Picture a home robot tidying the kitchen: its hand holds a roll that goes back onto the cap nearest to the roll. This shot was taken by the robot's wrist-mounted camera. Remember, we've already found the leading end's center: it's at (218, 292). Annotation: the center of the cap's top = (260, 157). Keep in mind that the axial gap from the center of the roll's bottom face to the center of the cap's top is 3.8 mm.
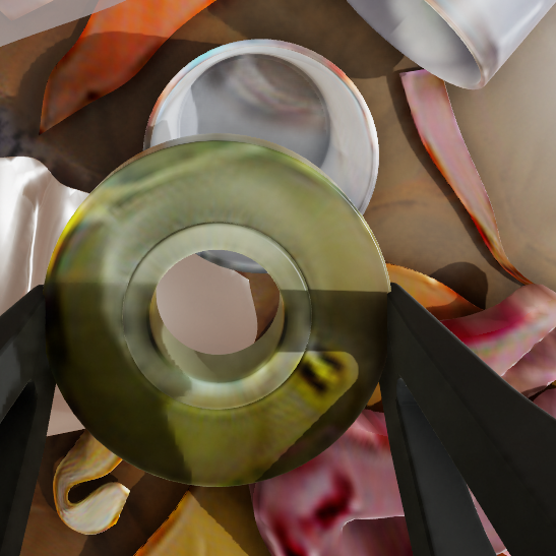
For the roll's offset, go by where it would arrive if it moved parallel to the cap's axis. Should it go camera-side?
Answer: Yes.

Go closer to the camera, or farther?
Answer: Closer.

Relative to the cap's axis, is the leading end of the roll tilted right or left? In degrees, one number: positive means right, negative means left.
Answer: 0

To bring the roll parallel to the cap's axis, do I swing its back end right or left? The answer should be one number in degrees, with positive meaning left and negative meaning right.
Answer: 0

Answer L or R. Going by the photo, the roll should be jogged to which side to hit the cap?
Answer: R

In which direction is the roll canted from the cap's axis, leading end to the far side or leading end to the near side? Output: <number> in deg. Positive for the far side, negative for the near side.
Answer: 0

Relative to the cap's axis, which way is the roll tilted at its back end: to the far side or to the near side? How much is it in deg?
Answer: 0°
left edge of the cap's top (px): (141, 163)
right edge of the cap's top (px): (381, 152)
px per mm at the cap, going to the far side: 5.4
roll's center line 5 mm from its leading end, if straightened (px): (217, 304)
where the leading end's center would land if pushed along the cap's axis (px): (218, 284)
